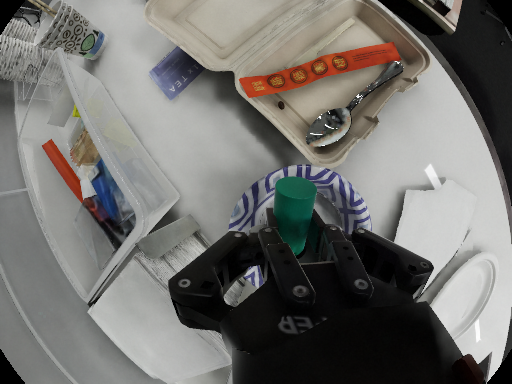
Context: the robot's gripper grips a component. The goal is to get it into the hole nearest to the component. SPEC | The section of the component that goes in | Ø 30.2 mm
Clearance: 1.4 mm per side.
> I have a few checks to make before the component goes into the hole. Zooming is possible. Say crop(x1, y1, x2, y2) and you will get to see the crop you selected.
crop(240, 180, 360, 300)
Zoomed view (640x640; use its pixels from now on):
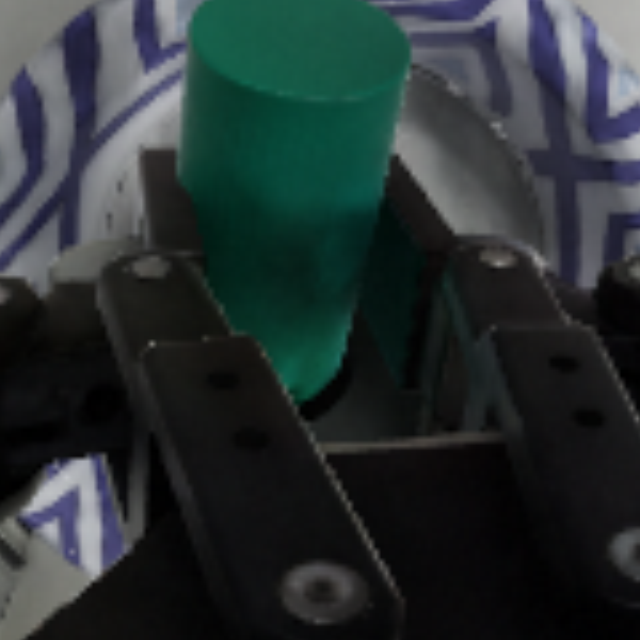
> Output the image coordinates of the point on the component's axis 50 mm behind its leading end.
[296, 90]
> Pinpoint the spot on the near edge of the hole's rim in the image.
[270, 438]
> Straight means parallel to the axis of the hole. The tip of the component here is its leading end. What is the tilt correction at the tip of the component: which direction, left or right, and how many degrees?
Right, 15°
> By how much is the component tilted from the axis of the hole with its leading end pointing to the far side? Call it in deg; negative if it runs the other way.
10
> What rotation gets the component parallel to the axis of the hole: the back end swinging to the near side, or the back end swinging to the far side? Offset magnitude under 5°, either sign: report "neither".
far side
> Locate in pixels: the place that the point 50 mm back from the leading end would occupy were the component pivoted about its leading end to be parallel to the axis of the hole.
[195, 68]
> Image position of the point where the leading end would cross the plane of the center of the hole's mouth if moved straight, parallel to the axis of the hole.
[258, 373]
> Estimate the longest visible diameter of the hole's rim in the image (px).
196 px
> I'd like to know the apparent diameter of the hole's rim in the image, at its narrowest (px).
123 px
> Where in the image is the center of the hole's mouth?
[257, 372]
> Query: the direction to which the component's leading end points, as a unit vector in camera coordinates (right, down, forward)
[-0.03, 0.84, 0.55]
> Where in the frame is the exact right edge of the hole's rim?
[353, 352]
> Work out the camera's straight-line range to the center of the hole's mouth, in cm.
18.8 cm
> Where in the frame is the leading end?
[251, 341]
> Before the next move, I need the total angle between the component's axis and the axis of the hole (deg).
18°
